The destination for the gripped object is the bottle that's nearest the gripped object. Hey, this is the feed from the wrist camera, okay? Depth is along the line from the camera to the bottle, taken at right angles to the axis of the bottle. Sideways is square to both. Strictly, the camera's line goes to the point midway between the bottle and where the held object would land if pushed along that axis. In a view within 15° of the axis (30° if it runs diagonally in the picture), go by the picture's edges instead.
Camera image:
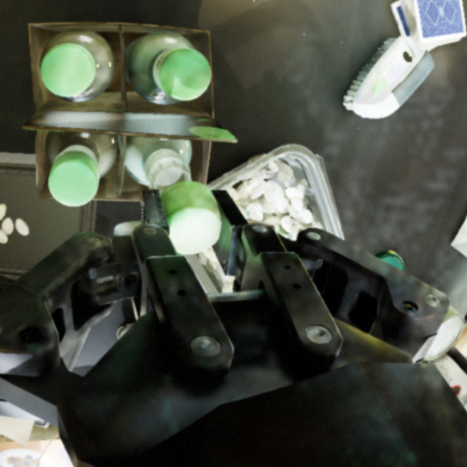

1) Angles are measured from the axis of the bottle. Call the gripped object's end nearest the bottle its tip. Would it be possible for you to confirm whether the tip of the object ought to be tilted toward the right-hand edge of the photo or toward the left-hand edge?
It ought to be tilted toward the left-hand edge.
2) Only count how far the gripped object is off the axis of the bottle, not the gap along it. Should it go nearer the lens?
No
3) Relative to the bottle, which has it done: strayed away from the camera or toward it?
toward
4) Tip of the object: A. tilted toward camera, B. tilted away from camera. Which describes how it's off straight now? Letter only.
A
